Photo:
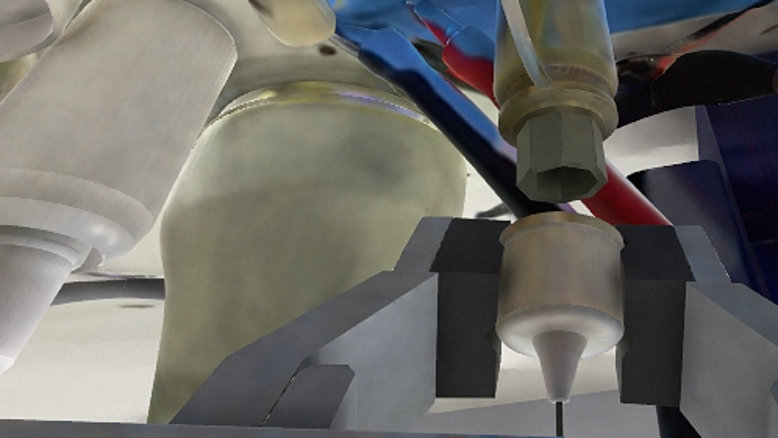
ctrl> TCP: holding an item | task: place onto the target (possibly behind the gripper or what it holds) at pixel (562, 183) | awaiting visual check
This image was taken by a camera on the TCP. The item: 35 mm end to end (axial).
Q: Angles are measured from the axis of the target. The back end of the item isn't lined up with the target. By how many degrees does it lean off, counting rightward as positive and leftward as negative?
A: -4°
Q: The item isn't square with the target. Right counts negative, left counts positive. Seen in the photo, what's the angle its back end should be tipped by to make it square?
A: -4°
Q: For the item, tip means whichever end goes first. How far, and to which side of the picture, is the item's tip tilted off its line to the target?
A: 4° to the right
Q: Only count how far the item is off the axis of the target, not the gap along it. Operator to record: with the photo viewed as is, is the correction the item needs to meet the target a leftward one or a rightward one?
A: Rightward
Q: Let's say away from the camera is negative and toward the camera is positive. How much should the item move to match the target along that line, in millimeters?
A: +9.8 mm
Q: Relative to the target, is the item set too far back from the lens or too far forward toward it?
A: Too far back from the lens, 9.8 mm.
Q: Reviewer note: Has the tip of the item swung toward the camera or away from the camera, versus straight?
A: The tip has swung 7° away from the camera.
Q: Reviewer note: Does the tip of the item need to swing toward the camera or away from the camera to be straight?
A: The tip needs to swing 7° toward the camera.
